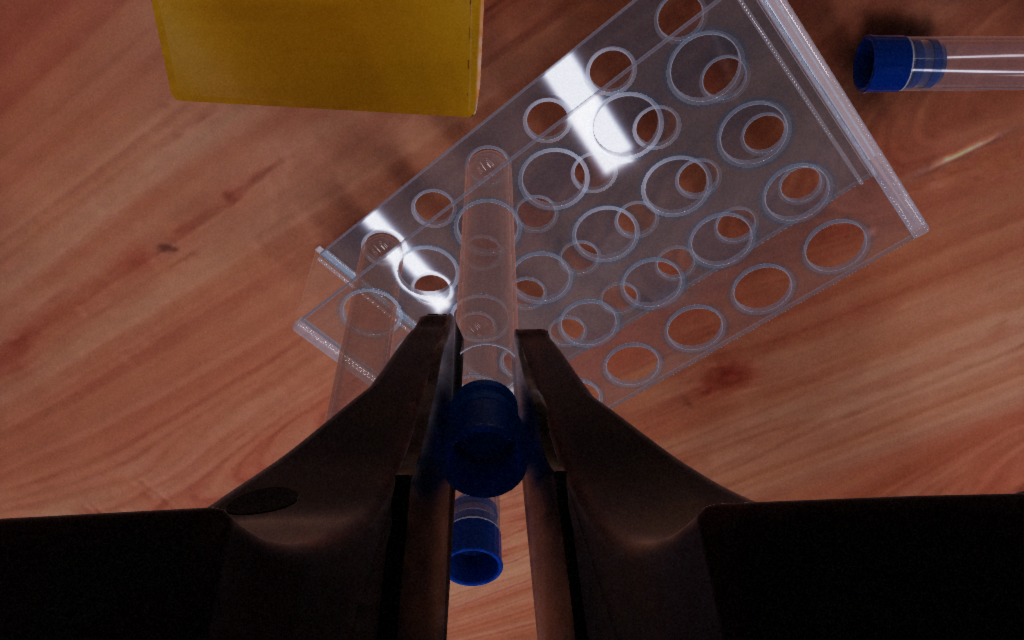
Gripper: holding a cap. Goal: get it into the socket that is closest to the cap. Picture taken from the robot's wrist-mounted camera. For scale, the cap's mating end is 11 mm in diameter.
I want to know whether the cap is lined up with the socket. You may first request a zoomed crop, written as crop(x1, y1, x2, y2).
crop(350, 250, 660, 560)
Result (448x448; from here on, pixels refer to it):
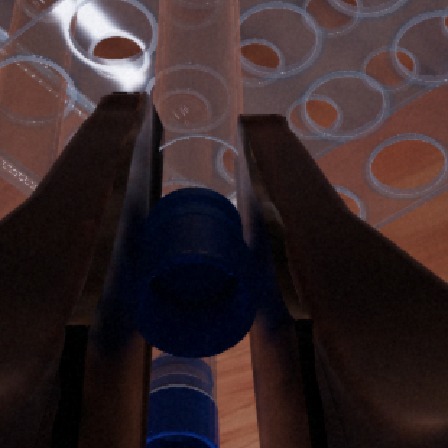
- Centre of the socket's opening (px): (197, 171)
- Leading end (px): (194, 222)
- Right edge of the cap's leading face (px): (241, 222)
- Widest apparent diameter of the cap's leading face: 95 px
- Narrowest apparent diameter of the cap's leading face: 81 px
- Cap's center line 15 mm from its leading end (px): (193, 298)
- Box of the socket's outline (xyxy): [151, 138, 242, 204]
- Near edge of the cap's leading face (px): (194, 180)
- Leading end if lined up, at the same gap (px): (195, 240)
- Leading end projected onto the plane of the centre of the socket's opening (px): (195, 153)
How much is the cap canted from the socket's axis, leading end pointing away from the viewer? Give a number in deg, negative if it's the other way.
14
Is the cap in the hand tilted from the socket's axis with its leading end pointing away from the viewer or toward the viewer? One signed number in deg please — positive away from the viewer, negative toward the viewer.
14
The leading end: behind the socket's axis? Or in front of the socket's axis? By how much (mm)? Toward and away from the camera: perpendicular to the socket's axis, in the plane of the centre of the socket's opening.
In front, 3.1 mm
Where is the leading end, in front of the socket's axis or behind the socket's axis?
In front
